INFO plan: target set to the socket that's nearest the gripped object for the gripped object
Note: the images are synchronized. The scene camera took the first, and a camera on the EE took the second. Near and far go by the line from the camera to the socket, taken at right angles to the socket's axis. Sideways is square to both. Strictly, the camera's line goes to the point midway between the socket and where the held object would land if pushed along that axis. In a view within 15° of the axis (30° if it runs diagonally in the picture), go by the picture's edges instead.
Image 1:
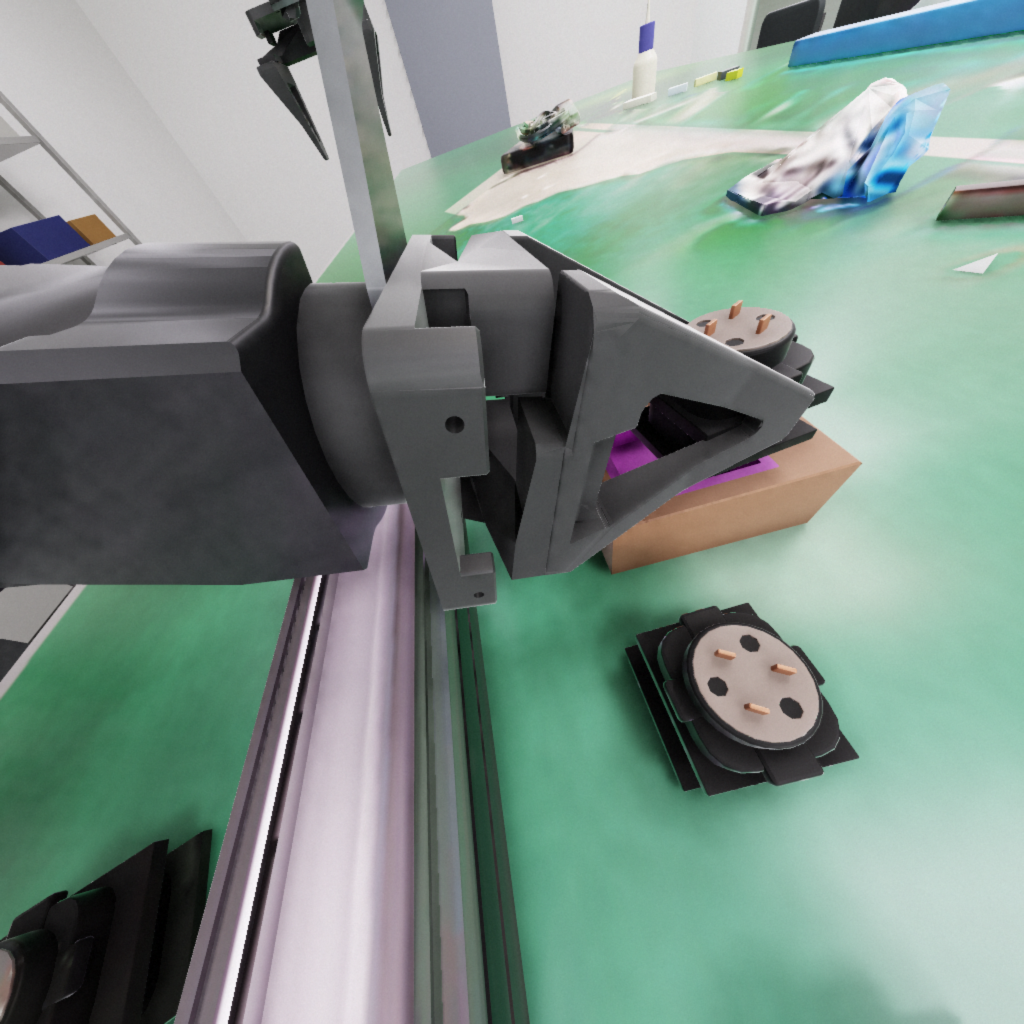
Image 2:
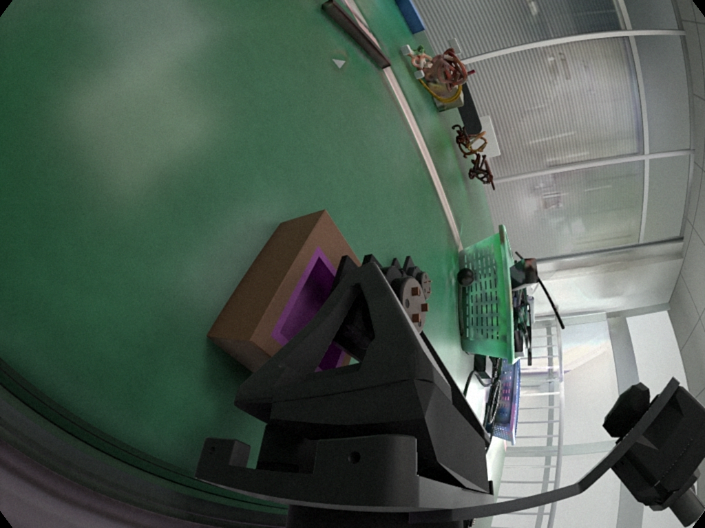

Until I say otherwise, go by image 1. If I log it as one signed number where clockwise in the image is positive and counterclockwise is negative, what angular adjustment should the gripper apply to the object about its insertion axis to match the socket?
6°

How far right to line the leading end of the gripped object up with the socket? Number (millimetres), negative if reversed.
-12

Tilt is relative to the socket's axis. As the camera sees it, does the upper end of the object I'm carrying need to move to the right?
Yes

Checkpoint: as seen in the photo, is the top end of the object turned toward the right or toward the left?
left

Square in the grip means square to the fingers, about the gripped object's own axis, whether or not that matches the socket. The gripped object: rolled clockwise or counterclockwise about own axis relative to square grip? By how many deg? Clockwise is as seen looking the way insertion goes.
6° counterclockwise

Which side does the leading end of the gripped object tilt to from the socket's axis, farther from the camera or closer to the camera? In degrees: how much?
3° closer
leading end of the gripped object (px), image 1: [706, 430]
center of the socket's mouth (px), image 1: [667, 443]
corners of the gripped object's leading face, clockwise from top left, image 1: [622, 423], [722, 384], [812, 438], [685, 487]
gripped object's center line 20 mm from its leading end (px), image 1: [719, 379]
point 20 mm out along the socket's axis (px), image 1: [676, 401]
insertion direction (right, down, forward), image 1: [0.23, 0.58, 0.78]
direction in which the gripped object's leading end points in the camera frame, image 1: [0.24, 0.62, 0.75]
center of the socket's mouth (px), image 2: [325, 318]
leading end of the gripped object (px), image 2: [352, 312]
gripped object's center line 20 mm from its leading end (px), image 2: [385, 309]
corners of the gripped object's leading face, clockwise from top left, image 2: [341, 255], [379, 297], [363, 365], [315, 331]
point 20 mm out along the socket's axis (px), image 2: [358, 317]
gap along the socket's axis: 9 mm
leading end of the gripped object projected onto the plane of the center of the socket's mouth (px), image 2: [338, 312]
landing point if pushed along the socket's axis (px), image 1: [699, 449]

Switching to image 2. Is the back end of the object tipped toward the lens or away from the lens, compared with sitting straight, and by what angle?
Toward the lens, 3°

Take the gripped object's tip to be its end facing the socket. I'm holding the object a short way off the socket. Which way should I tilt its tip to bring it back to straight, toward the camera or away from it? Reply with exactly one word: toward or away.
toward
